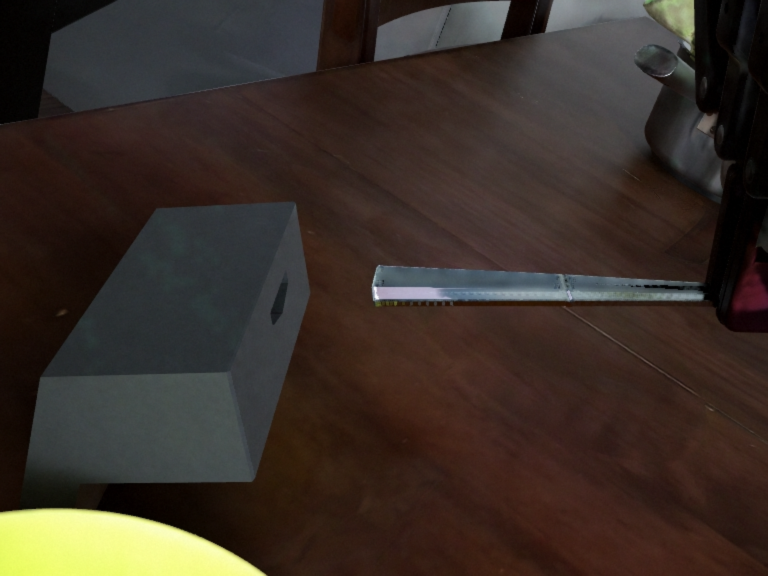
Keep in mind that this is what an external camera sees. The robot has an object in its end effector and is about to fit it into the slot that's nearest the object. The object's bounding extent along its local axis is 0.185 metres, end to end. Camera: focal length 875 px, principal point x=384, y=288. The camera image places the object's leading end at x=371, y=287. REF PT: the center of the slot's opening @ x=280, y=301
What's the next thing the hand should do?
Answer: Tilt the object's rear end 3 deg up in the image and 5 deg closer to the camera, pivoting on its leading end. Move the object 2.7 mm down in the image and 2.1 mm closer to the camera. Then slide it straight in.
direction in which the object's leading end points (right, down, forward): [-1.00, -0.01, 0.04]
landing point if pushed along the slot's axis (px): x=282, y=291
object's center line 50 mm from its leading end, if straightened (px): x=567, y=280
